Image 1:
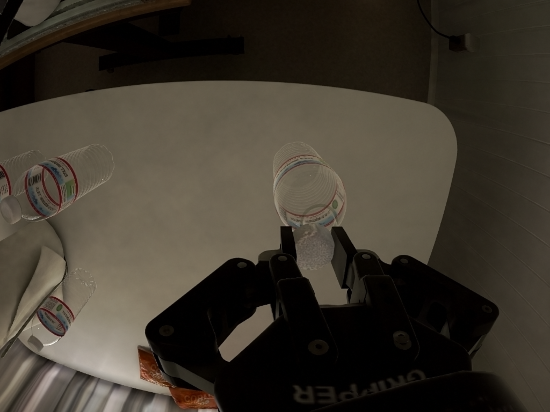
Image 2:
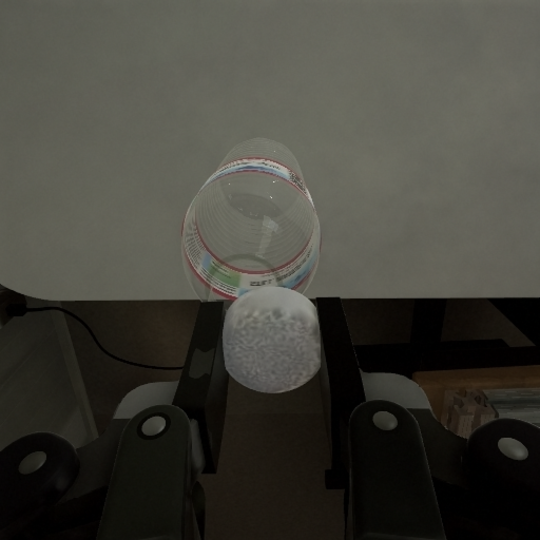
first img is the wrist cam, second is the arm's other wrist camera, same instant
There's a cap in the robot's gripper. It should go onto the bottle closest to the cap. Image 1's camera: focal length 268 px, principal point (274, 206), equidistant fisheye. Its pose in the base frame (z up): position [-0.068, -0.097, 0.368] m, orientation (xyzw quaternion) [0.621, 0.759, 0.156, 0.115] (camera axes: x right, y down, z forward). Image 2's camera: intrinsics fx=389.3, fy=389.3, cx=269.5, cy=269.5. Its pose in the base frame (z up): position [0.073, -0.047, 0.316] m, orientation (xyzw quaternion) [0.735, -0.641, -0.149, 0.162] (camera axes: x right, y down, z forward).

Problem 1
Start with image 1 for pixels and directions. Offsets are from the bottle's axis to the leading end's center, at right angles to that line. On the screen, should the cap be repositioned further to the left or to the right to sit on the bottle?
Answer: It should be repositioned further to the right.
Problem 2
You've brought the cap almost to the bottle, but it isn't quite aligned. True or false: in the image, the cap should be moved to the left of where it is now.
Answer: False
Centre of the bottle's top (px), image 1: (321, 228)
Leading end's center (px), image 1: (310, 242)
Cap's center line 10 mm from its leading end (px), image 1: (312, 251)
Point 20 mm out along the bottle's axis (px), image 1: (327, 243)
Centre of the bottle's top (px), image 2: (242, 305)
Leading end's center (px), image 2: (272, 329)
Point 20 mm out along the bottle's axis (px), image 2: (236, 341)
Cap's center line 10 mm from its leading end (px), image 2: (272, 350)
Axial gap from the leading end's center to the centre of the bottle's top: 17 mm
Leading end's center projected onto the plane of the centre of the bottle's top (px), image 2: (272, 300)
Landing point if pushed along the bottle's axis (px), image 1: (307, 230)
